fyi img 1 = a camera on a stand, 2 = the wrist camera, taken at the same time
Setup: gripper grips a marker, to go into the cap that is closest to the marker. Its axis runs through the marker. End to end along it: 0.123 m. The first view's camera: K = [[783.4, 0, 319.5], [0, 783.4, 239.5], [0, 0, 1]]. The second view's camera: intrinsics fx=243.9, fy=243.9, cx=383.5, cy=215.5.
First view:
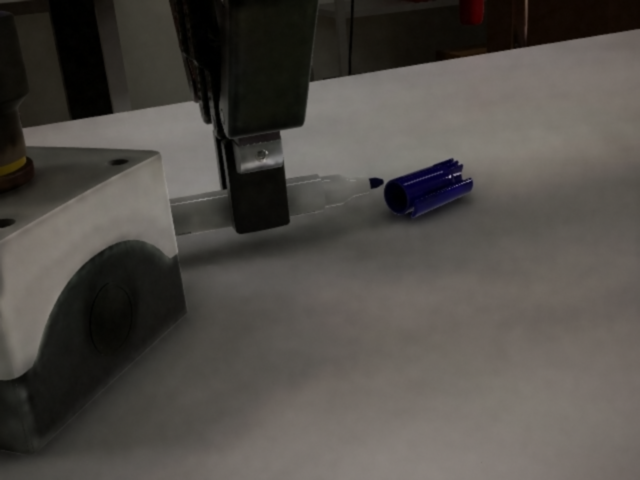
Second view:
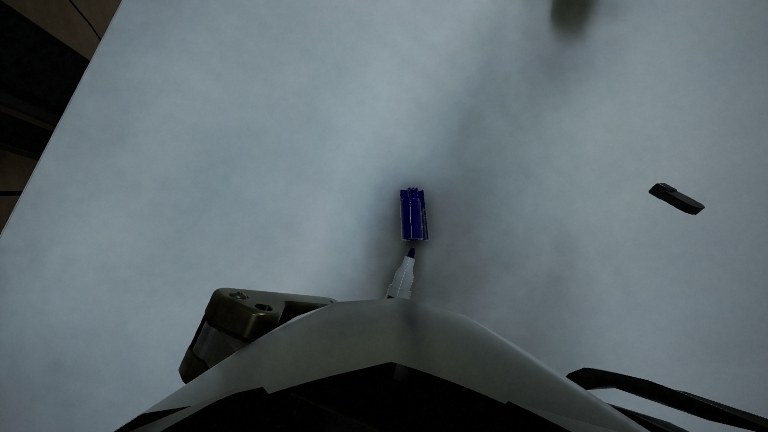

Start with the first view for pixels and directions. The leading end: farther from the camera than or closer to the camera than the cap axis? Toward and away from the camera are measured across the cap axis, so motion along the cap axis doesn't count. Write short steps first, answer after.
The first view: leading end at (383, 181), cap at (396, 197)
The second view: leading end at (413, 247), cap at (412, 239)
Let g be the gap along the axis, d the offset away from the first view's camera, and s the offset downward in the first view
s ≈ -8.1 mm
In the first view it looks 2.4 mm out along the axis: 0.75 g + 0.66 d + 0.01 s = 2.4
In the second view it looks 0.3 mm across the axis (right is positive): -0.94 d + 0.33 s = 0.3
Solving: g = 6.1 mm, d = -3.2 mm
Answer: closer

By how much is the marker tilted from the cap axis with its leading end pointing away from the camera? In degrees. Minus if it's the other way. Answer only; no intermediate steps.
-19

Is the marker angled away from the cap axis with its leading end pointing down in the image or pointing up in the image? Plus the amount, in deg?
9 deg down
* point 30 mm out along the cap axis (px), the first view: (343, 217)
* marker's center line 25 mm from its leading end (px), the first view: (327, 191)
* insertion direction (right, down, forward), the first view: [0.76, -0.30, 0.58]
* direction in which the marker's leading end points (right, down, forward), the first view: [0.94, -0.18, 0.28]
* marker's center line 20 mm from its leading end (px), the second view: (404, 275)
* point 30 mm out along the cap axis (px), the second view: (415, 282)
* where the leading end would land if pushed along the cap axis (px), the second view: (412, 238)
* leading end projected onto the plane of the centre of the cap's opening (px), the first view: (394, 177)

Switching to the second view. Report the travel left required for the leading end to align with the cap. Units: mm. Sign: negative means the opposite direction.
0.3
